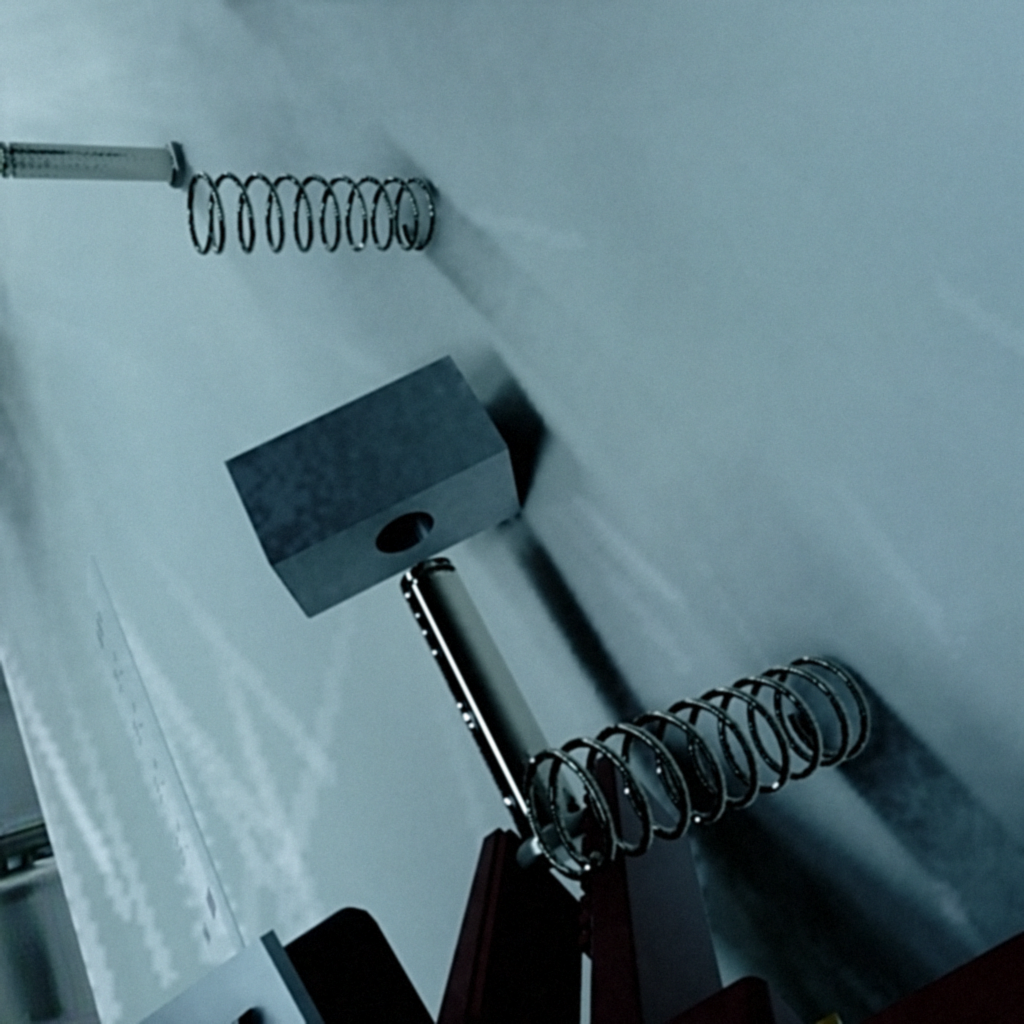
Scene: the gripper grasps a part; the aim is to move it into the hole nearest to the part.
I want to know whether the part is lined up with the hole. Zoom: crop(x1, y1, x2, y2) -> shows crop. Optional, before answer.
crop(260, 500, 580, 820)
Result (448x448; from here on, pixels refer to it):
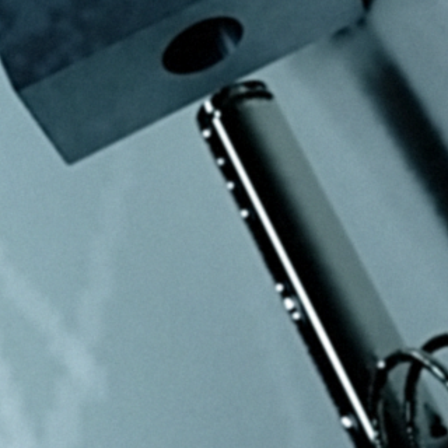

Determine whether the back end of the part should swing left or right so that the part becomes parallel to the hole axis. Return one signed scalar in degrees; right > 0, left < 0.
1

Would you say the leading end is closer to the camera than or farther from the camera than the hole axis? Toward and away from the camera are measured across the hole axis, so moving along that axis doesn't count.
Farther

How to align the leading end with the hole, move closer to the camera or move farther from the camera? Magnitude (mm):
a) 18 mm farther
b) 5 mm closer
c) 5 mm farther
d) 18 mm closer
b

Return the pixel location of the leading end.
(232, 104)

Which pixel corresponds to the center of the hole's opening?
(203, 46)

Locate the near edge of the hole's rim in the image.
(192, 25)

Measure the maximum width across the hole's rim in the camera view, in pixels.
88 px

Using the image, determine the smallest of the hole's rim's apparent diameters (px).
45 px

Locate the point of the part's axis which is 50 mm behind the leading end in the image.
(393, 421)

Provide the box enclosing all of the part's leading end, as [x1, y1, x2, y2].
[193, 78, 270, 129]

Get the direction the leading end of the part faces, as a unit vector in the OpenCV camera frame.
[-0.44, -0.76, 0.48]

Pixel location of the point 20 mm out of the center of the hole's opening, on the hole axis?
(263, 159)

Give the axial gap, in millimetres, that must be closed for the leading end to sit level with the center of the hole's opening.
7 mm

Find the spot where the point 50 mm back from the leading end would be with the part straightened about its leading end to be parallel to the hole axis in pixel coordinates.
(400, 417)

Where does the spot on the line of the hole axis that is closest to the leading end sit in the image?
(225, 87)

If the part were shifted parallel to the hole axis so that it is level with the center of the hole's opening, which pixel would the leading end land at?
(210, 63)
